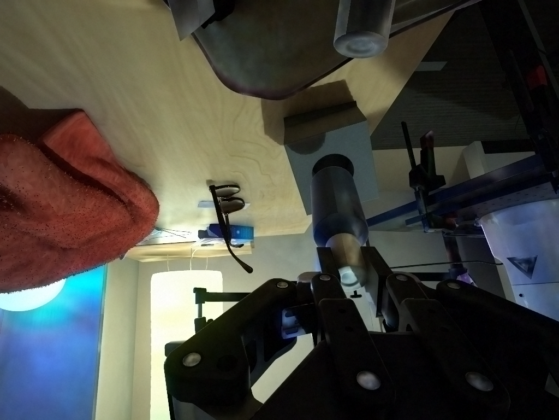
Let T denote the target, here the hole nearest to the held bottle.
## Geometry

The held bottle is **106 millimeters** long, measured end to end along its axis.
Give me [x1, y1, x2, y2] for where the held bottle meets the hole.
[210, 90, 430, 310]
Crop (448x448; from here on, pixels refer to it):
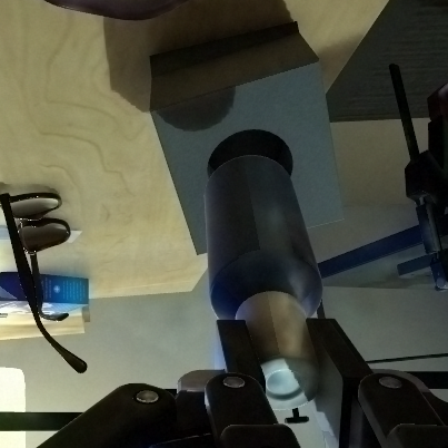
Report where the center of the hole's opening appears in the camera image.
(249, 168)
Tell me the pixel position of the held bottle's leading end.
(247, 191)
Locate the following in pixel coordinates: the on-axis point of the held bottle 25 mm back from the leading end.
(254, 224)
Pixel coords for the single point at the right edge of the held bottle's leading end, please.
(290, 180)
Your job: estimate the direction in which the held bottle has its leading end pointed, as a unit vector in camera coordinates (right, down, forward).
[0.05, -0.55, 0.83]
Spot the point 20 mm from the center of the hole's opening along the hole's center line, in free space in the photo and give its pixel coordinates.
(255, 189)
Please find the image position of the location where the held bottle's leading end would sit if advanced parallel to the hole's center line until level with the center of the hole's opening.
(239, 159)
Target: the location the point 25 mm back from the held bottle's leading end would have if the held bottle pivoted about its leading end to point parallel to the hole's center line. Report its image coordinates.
(255, 223)
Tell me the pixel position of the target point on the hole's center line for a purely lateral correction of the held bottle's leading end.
(258, 201)
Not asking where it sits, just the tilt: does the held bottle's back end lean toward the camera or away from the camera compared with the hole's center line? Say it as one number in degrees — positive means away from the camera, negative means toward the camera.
+1
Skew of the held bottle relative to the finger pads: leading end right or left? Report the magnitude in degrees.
0 degrees
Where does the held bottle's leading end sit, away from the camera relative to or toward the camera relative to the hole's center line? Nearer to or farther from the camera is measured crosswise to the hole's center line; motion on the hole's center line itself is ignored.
toward
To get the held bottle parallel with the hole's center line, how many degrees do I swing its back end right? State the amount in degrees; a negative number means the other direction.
+1
